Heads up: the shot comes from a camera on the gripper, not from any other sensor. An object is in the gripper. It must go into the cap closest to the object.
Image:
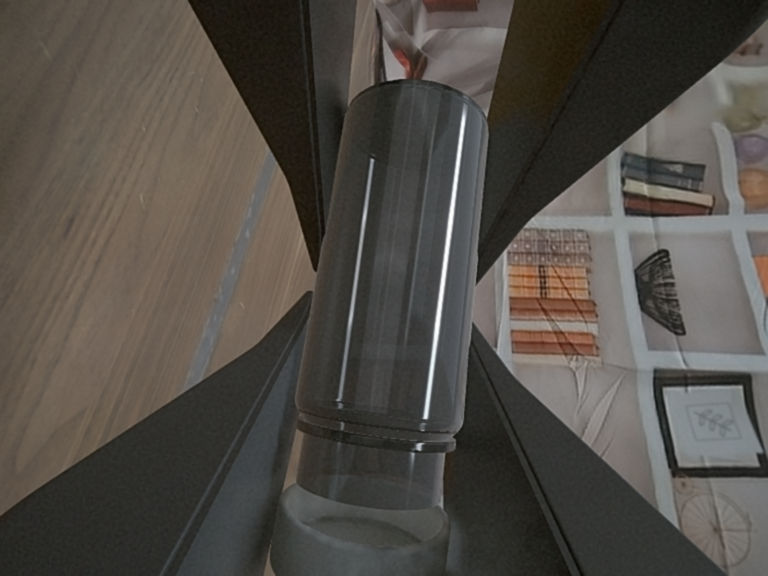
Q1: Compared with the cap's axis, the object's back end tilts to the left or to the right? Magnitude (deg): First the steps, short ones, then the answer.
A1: Leading end at (368, 486)
50 mm back along its center line: (398, 259)
If it were straight, that would be at (401, 253)
The difference has a component of 2.3 px to the left
At about 4.38 px/mm, that's 2.3 / 4.38 = 0.5 mm
Its back end leans asin(0.5 / 50) = 1° that way, so its leading end points to the right
Answer: 1° left
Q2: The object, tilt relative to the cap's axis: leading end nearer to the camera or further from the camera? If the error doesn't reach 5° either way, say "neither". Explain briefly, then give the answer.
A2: Leading end at (368, 486)
50 mm back along its center line: (398, 259)
If it were straight, that would be at (401, 253)
The difference has a component of 4.7 px further from the camera
At about 0.82 px/mm, that's 4.7 / 0.82 = 5.7 mm
Its back end leans asin(5.7 / 50) = 7° that way, so its leading end points nearer to the camera
Answer: nearer
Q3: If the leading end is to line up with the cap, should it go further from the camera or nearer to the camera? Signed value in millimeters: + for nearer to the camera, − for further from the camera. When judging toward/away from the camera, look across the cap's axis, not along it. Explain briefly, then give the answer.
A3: Leading end at (368, 486), cap at (365, 504)
Gap along the axis ≈ 3.7 mm
Pushed straight in, it lands at (365, 504)
Its miss has a component of 0.1 px nearer to the camera
Scale that way ≈ 1.95 px/mm
Offset = 0.1 / 1.95 = 0.1 mm
Answer: -0.1
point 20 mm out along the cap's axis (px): (379, 407)
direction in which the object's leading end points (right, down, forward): [-0.13, 0.97, -0.22]
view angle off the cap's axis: 69°
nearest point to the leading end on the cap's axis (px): (368, 486)
